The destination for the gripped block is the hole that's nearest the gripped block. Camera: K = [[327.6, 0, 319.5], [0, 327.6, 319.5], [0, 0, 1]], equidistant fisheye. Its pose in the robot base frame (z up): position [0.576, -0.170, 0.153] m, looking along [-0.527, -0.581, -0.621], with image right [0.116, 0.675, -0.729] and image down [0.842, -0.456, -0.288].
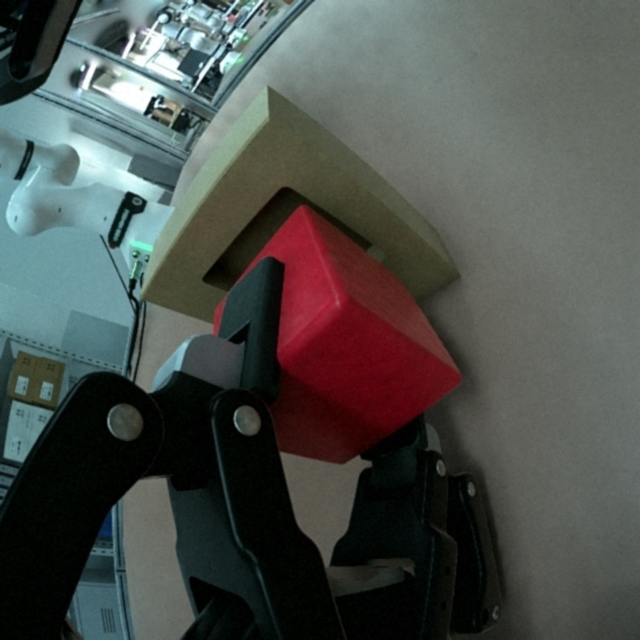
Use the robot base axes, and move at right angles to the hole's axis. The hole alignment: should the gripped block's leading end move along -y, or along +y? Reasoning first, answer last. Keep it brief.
Move right ≈ -4.1 mm, along [-0.03, 0.71, -0.70]
Move farther from the camera ≈ -1.0 mm, along [0.03, -0.70, -0.71]
y: -4.1 × 0.71 + -1.0 × -0.7 = -2.2 mm
So: -y

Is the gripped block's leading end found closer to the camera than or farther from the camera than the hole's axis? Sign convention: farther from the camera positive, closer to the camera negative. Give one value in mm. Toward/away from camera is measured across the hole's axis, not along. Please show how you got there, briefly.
Leading end at (309,293), hole at (294,266)
Gap along the axis ≈ 12.9 mm
Pushed straight in, it lands at (305,267)
Its miss has a component of 1.9 px farther from the camera
Scale that way ≈ 1.83 px/mm
Offset = 1.9 / 1.83 = 1.0 mm
So: 1.0

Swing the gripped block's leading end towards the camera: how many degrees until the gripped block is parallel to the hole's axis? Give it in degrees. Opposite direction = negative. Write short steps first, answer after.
If it were straight, the gripped block would be seen about 52° from end-on
It's seen about 36° from end-on
Its rear end leans 52 - 36 = 16° closer to the camera, so its leading end points farther from the camera
So: 16

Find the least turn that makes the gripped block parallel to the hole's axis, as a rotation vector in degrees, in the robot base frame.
[0, 8, -14]

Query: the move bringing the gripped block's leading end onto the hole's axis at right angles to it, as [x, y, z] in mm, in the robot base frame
[0.1, -2.2, 3.6]

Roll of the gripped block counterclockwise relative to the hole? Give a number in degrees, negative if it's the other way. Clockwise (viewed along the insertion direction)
-1

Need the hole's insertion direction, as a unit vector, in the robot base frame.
[-1.00, -0.04, 0.00]
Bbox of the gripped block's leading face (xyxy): [213, 200, 400, 359]
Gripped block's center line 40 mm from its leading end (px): (335,382)
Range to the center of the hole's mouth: 12.2 cm
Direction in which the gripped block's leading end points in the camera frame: [-0.19, -0.63, 0.75]
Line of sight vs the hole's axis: 47°
